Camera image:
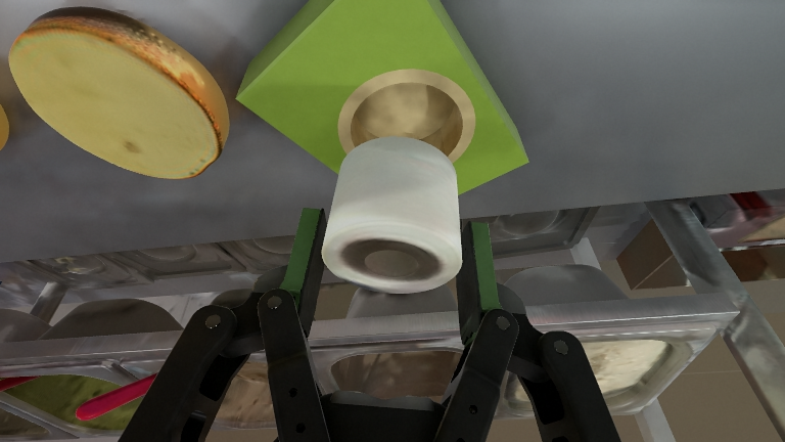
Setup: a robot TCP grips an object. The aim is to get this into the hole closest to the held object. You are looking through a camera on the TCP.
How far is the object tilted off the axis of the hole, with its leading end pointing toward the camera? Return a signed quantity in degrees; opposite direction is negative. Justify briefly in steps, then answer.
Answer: Leading end at (397, 181)
30 mm back along its center line: (393, 231)
If it were straight, that would be at (400, 232)
The difference has a component of 1.2 px toward the camera
At about 1.25 px/mm, that's 1.2 / 1.25 = 1.0 mm
Its tail end leans asin(1.0 / 30) = 2° that way, so its leading end points away from the camera
=> -2

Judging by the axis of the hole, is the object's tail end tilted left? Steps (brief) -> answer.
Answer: Leading end at (397, 181)
30 mm back along its center line: (393, 231)
If it were straight, that would be at (400, 232)
The difference has a component of 6.4 px left
At about 2.26 px/mm, that's 6.4 / 2.26 = 2.8 mm
Its tail end leans asin(2.8 / 30) = 5° that way, so its leading end points right
=> yes

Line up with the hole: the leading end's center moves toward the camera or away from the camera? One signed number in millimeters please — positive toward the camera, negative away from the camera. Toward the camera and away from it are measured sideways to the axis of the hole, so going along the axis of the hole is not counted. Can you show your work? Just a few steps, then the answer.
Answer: Leading end at (397, 181), hole at (406, 133)
Gap along the axis ≈ 36.4 mm
Pushed straight in, it lands at (395, 132)
Its miss has a component of 1.5 px toward the camera
Scale that way ≈ 1.41 px/mm
Offset = 1.5 / 1.41 = 1.1 mm
=> -1.1
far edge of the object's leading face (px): (400, 217)
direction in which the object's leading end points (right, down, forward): [0.07, -0.80, 0.60]
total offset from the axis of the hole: 6.5 mm
